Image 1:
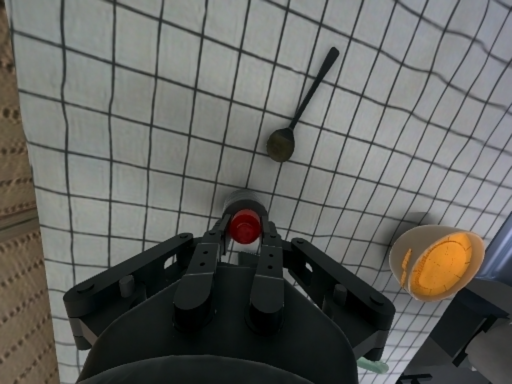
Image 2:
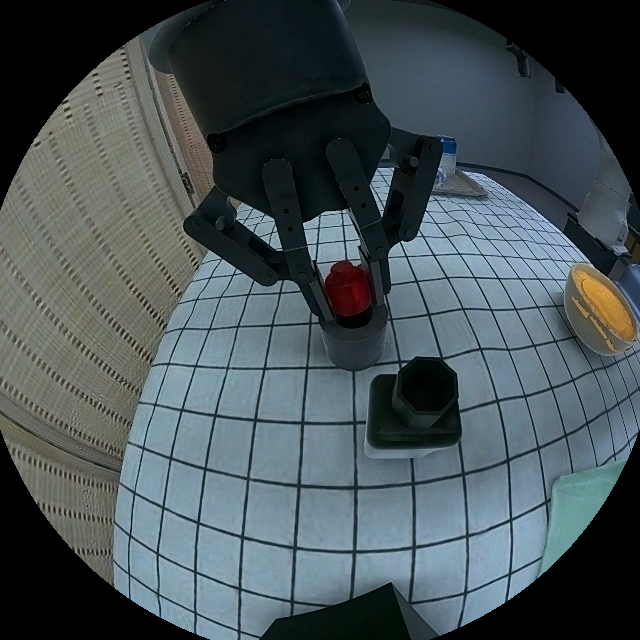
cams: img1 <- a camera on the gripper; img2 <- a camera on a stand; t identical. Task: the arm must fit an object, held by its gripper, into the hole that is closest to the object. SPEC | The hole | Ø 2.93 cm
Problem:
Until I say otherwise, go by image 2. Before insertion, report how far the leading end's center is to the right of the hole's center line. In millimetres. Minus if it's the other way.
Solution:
-0.2

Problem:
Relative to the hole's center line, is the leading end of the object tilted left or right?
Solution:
Right

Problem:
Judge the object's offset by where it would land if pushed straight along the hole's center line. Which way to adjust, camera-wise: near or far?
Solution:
Near.

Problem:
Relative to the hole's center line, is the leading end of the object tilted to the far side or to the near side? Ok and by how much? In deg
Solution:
Near side, 8 degrees

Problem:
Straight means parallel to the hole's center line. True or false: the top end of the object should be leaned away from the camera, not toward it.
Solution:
False

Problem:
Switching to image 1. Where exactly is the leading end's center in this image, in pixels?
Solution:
(246, 222)

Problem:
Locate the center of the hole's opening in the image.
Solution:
(245, 221)

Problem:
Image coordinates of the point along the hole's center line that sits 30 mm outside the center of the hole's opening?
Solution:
(247, 237)

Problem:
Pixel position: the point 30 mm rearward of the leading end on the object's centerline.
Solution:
(244, 233)

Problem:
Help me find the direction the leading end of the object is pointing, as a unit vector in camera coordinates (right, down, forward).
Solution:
[0.00, -0.09, 1.00]

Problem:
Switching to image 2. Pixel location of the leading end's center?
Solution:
(352, 302)

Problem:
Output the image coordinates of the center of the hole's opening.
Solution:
(353, 312)

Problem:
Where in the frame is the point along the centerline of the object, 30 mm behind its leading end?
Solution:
(340, 266)

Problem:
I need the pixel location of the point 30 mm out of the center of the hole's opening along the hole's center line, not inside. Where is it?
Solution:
(350, 280)

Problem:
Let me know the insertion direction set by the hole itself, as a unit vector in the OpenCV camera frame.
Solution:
[0.15, 0.64, 0.75]

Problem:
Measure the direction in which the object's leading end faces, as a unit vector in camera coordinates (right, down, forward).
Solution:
[0.31, 0.72, 0.62]

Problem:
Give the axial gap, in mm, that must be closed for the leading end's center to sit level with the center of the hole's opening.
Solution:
7.6 mm

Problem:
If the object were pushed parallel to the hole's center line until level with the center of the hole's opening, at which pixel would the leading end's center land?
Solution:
(352, 309)

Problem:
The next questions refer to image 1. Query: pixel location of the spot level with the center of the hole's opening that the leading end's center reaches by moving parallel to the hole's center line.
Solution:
(245, 219)

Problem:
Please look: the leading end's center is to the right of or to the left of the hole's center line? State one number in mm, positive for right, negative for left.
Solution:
0.8

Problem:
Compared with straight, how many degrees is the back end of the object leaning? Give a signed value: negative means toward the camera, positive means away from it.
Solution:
-11°

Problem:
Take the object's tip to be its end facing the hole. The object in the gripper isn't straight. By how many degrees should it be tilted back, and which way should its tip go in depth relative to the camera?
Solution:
11°, tip toward the camera
